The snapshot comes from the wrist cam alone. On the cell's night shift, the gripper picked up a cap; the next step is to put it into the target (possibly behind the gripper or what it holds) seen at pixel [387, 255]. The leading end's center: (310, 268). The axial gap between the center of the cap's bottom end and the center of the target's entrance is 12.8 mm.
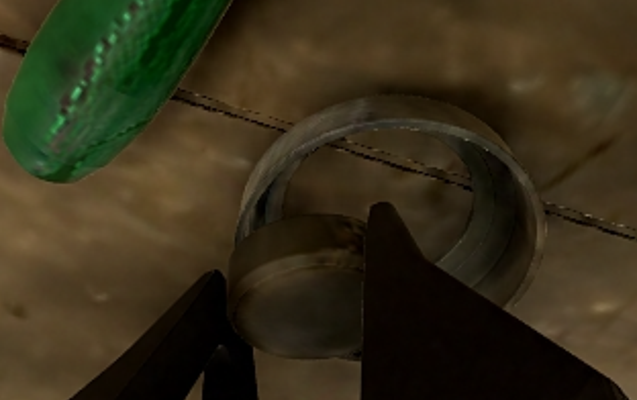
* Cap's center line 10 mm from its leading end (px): (316, 312)
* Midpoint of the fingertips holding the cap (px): (306, 263)
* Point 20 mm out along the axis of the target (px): (402, 323)
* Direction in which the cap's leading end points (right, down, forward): [-0.02, -0.72, 0.69]
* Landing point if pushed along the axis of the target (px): (307, 227)

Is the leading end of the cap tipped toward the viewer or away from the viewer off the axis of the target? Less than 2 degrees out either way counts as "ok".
Toward

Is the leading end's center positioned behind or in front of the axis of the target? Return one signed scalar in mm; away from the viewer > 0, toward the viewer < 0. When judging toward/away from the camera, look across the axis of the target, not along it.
-9.7
